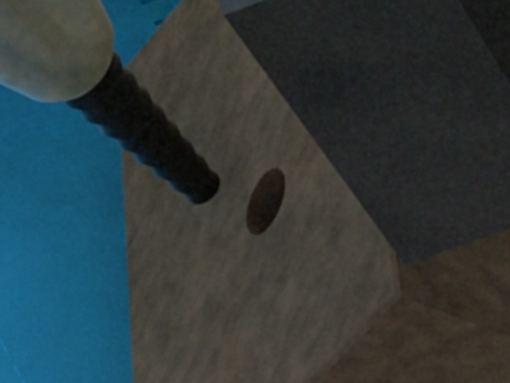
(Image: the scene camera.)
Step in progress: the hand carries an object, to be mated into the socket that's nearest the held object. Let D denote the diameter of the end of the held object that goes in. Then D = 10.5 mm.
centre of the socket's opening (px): (265, 201)
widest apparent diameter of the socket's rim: 71 px
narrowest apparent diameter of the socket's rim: 31 px
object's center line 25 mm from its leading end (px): (121, 107)
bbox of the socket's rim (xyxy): [246, 167, 285, 235]
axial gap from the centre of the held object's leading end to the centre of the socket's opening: 7.1 mm
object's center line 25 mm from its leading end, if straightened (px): (68, 135)
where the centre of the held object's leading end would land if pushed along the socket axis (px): (240, 201)

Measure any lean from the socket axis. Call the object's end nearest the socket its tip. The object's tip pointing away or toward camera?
away

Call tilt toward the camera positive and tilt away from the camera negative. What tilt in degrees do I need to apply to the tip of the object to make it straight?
+22°

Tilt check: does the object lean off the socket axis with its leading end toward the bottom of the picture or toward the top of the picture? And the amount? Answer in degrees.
16° down

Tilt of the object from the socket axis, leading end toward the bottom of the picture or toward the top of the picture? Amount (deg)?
16° down

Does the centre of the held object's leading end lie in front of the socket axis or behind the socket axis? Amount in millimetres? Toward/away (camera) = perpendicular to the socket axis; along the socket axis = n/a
8.6 mm behind

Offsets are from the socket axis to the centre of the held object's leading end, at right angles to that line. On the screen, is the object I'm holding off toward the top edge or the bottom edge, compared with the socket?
bottom

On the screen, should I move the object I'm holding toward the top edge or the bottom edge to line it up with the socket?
top
